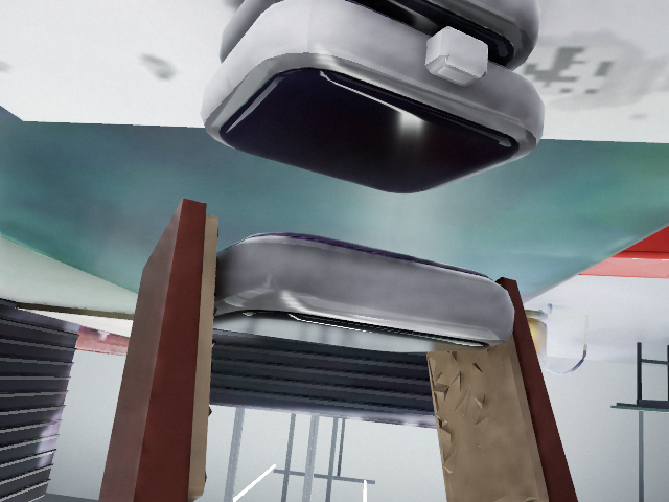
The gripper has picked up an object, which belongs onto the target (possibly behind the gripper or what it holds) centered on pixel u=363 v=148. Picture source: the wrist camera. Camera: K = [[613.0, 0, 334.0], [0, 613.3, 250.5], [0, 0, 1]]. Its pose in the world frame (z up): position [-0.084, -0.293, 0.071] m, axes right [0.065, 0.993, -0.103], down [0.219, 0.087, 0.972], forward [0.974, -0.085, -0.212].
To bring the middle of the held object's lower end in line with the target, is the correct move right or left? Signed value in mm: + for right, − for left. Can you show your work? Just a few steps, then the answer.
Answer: Leading end at (346, 258), target at (363, 148)
Gap along the axis ≈ 17.4 mm
Pushed straight on, it lands at (355, 166)
Its miss has a component of 6.2 px left
Scale that way ≈ 5.68 px/mm
Offset = 6.2 / 5.68 = 1.1 mm
Final answer: +1.1
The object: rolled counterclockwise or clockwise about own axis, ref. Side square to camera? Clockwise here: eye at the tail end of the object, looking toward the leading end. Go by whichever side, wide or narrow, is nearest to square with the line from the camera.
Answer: clockwise
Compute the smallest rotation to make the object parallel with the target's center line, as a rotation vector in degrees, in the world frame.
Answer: [0, 0, 0]
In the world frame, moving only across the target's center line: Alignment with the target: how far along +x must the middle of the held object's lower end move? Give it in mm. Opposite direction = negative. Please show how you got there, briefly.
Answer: Move right ≈ 1.1 mm, along [0.06, 1.00, 0.00]
Move to the far side ≈ -9.3 mm, along [1.00, -0.06, 0.00]
x: 1.1 × 0.06 + -9.3 × 1.0 = -9.2 mm
Final answer: -9.2
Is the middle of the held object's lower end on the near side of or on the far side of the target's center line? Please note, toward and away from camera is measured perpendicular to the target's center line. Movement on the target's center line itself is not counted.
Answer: far side
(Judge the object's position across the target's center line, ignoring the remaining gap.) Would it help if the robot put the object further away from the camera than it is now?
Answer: No
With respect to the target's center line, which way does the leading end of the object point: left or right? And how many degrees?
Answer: 0°
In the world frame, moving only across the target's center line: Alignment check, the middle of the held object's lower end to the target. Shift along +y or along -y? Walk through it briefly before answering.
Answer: Move right ≈ 1.1 mm, along [0.06, 1.00, 0.00]
Move to the far side ≈ -9.3 mm, along [1.00, -0.06, 0.00]
y: 1.1 × 1.0 + -9.3 × -0.06 = 1.7 mm
Final answer: +y
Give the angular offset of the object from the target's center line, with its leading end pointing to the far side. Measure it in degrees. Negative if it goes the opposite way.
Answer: 0
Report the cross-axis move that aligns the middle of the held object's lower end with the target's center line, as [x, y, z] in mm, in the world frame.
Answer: [-9.2, 1.7, 0.0]
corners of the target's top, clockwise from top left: (205, 144), (291, 60), (542, 152), (407, 200)
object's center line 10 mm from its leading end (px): (340, 314)
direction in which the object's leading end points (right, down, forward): [0.10, -0.97, 0.22]
